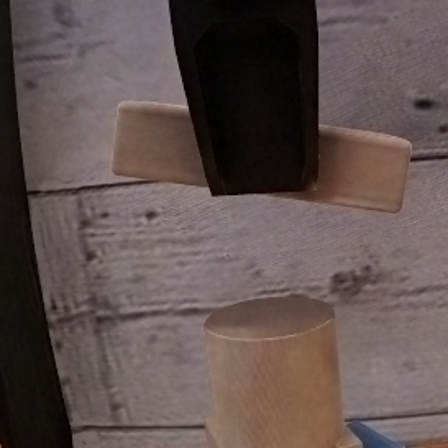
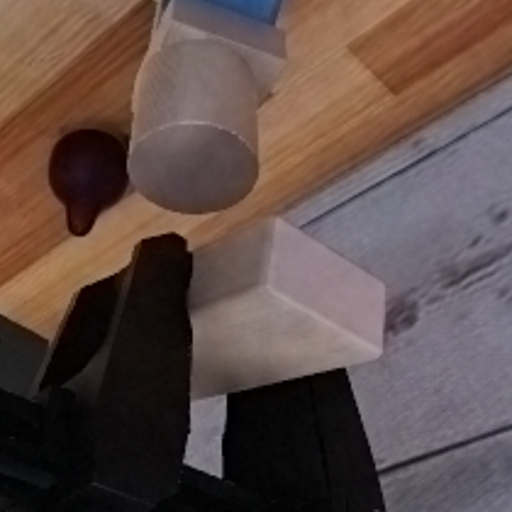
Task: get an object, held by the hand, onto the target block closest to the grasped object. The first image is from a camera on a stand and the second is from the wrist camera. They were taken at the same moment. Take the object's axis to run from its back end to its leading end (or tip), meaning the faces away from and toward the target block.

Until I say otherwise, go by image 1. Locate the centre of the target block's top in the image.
(269, 315)
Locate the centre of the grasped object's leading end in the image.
(257, 186)
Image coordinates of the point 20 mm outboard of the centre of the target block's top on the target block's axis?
(259, 226)
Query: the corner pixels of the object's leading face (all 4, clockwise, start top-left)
(108, 175), (137, 163), (381, 196), (402, 215)
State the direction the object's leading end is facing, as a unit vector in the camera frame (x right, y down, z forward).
[-0.14, 0.98, 0.15]
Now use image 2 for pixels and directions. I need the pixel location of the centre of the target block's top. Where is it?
(193, 172)
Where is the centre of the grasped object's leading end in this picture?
(221, 288)
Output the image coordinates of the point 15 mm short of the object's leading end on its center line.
(208, 359)
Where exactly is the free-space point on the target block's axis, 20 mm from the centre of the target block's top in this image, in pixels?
(189, 241)
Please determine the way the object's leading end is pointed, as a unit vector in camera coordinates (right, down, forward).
[0.18, -0.81, 0.56]
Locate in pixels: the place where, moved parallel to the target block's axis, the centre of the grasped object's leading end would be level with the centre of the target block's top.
(222, 190)
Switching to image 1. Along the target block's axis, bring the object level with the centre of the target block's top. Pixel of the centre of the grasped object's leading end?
(269, 303)
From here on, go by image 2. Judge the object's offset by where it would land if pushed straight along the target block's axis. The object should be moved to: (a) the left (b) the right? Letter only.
a
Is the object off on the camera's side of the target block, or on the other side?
the other side
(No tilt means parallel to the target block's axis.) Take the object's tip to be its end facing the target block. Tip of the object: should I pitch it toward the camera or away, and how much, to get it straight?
Away, 11°
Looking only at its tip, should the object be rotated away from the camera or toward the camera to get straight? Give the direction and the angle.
Away from the camera, 11°
